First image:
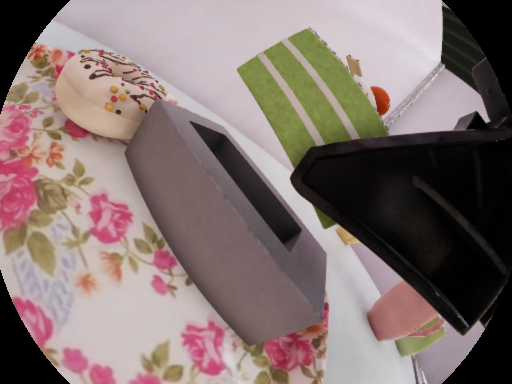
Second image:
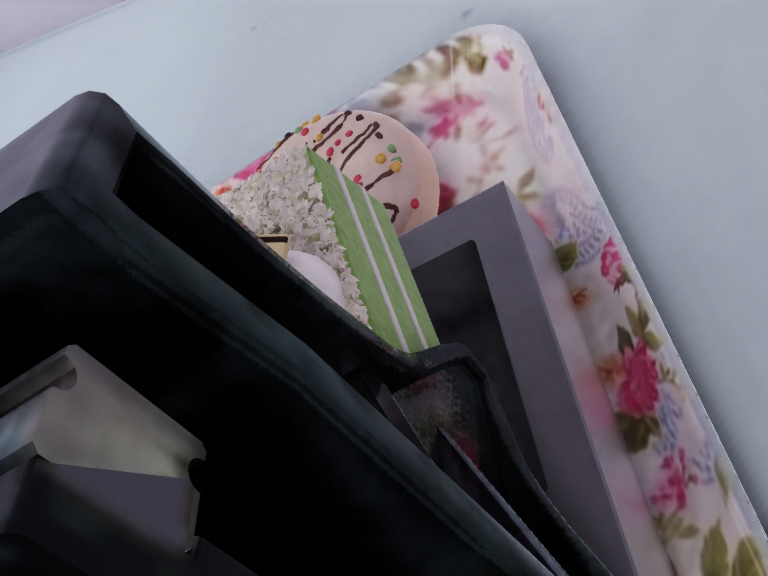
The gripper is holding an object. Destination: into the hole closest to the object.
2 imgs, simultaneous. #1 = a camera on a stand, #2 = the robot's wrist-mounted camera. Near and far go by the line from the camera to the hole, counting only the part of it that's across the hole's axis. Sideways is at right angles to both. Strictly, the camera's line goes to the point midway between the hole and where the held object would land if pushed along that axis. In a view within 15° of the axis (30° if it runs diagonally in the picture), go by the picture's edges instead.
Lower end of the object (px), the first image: [285, 145]
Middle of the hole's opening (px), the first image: [249, 178]
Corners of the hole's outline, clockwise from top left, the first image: [188, 120], [225, 134], [302, 230], [290, 253]
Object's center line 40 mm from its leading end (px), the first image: [373, 98]
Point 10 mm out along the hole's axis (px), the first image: [265, 162]
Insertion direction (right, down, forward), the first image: [-0.71, 0.63, 0.32]
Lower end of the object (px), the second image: [376, 357]
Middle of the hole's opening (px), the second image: [445, 378]
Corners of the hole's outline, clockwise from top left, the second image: [366, 292], [474, 237], [548, 490], [411, 543]
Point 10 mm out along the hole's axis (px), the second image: [423, 360]
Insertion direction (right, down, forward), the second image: [0.53, 0.46, 0.72]
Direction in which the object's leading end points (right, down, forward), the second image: [0.46, 0.27, 0.84]
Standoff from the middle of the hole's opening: 21 mm
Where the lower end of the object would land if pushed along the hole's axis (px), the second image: [426, 394]
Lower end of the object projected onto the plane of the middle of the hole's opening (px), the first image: [246, 181]
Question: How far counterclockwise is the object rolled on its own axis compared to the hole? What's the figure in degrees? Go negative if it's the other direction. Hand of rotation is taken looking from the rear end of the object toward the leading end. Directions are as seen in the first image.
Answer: 3
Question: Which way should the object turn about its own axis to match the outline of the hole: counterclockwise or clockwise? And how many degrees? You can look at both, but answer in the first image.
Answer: Clockwise, 3°
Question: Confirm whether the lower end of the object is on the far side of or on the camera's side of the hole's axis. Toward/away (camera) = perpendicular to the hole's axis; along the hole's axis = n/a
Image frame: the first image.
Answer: Camera's side
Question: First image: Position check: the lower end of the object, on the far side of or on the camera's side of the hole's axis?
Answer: Camera's side
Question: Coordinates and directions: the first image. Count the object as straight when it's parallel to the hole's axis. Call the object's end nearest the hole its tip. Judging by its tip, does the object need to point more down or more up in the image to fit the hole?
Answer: down
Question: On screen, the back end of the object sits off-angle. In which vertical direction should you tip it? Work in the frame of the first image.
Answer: Up
